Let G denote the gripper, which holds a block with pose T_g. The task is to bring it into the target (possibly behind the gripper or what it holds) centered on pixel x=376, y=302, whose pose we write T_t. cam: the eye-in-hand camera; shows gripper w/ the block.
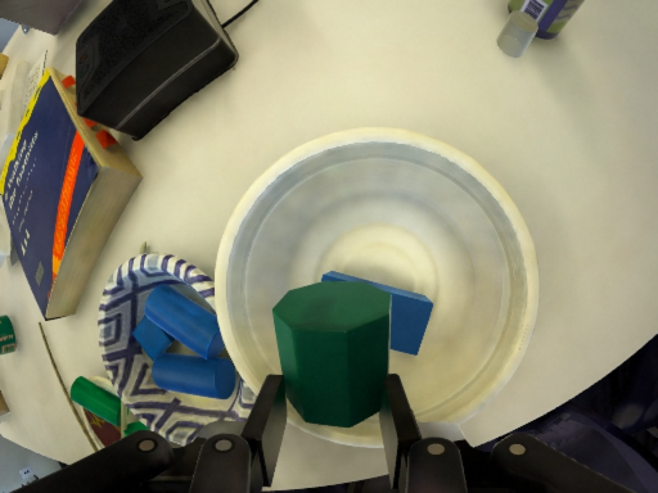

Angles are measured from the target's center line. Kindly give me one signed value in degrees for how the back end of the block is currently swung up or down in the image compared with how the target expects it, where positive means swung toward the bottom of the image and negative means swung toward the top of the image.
+14.0°
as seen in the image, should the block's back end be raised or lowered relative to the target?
it should be raised.
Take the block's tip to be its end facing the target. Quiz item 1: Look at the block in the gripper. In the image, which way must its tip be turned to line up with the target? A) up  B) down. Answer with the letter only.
B
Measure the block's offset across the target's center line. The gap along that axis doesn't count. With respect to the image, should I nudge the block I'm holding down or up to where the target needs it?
up
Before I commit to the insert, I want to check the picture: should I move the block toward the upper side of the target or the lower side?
Move it toward the upper side in the picture.
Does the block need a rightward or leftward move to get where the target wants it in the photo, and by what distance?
Rightward, 12.4 mm
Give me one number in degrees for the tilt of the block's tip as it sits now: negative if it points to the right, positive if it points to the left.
-3.3°
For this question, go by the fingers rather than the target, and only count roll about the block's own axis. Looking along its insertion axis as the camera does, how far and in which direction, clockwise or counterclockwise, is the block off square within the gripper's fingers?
It's 2.6° counterclockwise off square in the fingers.
